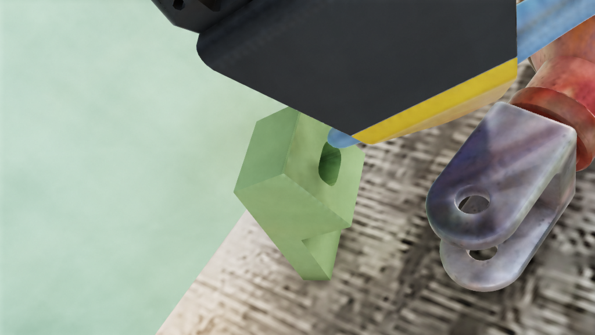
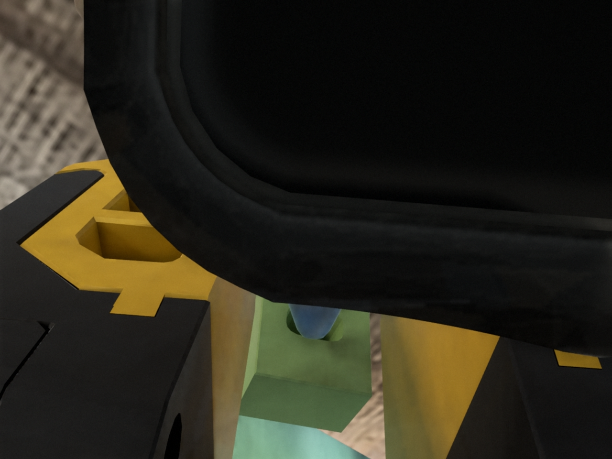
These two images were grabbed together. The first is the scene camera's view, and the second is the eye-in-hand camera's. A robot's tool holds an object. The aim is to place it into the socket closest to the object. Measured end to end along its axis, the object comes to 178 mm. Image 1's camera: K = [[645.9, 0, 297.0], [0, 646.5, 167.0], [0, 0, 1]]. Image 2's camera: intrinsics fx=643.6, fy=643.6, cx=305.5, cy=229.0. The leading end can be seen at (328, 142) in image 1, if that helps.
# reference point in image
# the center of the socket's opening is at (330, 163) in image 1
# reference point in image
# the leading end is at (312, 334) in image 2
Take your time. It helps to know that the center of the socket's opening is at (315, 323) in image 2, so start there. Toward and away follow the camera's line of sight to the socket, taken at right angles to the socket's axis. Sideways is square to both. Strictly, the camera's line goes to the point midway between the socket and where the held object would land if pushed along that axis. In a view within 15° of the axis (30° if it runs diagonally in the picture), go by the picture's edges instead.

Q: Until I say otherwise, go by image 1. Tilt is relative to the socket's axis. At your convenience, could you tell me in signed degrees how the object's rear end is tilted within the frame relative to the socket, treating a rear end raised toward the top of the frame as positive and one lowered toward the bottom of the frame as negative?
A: +8°
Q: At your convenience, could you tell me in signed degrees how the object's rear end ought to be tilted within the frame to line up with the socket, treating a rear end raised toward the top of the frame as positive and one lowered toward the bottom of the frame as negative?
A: -8°
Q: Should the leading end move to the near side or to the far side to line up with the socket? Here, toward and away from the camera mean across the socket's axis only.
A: far side
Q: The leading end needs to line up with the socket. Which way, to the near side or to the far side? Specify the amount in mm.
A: far side, 2.8 mm
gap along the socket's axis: 4.5 mm
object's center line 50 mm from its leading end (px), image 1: (487, 50)
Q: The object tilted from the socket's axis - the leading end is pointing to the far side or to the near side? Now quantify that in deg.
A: near side, 13 deg
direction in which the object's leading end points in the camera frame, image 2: [-0.04, 0.70, 0.72]
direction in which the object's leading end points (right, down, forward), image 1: [-0.77, 0.44, 0.47]
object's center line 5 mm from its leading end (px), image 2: (313, 321)
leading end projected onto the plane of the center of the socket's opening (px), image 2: (306, 344)
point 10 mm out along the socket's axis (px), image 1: (356, 153)
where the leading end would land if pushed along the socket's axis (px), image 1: (317, 146)
